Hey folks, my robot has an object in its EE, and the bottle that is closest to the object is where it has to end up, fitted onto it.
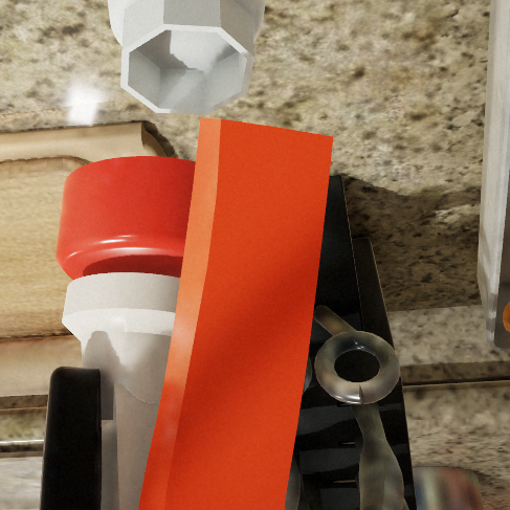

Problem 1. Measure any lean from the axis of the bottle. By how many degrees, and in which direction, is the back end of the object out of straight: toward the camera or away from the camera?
12°, away from the camera

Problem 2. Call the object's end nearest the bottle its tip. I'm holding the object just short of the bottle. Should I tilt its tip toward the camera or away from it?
Away from the camera.

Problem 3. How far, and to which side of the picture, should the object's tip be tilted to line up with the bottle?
2° to the left

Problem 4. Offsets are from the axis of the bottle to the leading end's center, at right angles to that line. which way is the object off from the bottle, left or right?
left

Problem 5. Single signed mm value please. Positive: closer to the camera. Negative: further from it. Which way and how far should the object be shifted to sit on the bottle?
3.0

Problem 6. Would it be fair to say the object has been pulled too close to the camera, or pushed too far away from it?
pushed
